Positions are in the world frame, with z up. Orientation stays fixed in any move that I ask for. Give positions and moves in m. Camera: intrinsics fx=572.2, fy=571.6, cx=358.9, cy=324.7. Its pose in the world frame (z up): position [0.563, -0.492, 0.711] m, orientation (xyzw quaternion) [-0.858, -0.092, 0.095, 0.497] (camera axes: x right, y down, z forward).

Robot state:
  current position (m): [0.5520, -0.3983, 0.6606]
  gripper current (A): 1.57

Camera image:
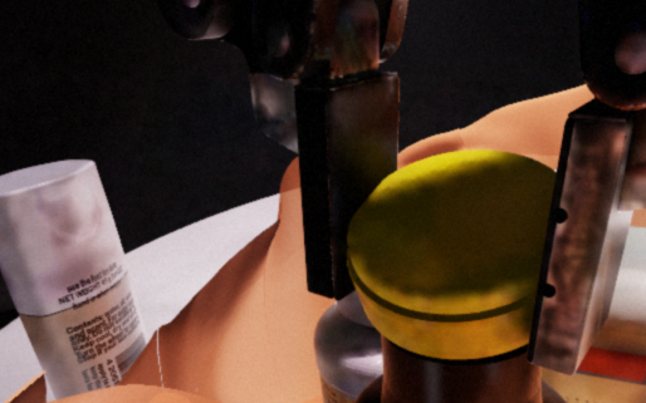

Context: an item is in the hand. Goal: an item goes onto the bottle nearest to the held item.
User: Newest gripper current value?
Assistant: 1.57 A
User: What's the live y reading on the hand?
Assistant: -0.3983
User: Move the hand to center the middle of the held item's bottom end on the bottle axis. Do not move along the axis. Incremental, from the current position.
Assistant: [-0.0004, -0.0003, 0.0000]
